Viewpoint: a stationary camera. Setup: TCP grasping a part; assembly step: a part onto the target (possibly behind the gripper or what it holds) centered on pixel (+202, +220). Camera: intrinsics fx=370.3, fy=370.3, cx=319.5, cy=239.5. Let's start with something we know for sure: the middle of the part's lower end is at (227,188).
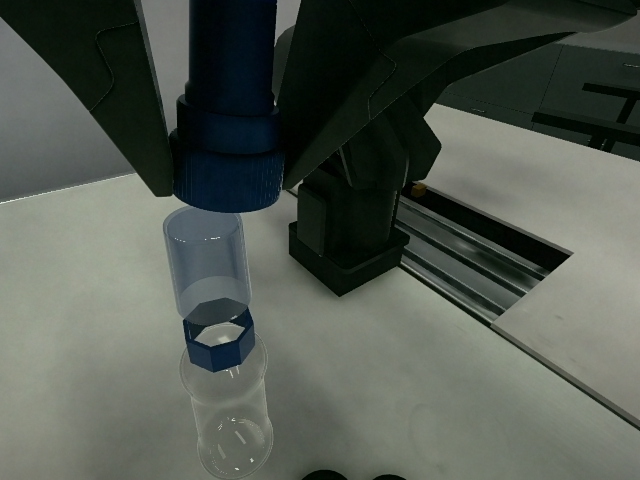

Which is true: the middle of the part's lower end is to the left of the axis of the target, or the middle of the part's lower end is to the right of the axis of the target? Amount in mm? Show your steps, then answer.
Leading end at (227,188), target at (202,220)
Gap along the axis ≈ 7.4 mm
Pushed straight on, it lands at (229,212)
Its miss has a component of 27.9 px right
Scale that way ≈ 3.82 px/mm
Offset = 27.9 / 3.82 = 7.3 mm
So: right, 7.3 mm
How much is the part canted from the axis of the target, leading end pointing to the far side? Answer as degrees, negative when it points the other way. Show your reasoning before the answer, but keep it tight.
If it were straight, the part would be seen about 63° from end-on
It's seen about 65° from end-on
Its top leans 65 - 63 = 2° to the far side, so its leading end points to the near side
So: -2
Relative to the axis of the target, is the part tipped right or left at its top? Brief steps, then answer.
Leading end at (227,188)
30 mm back along its center line: (231,66)
If it were straight, that would be at (214,65)
The difference has a component of 16.9 px right
At about 4.64 px/mm, that's 16.9 / 4.64 = 3.6 mm
Its top leans asin(3.6 / 30) = 7° that way, so its leading end points left
So: right
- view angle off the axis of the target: 59°
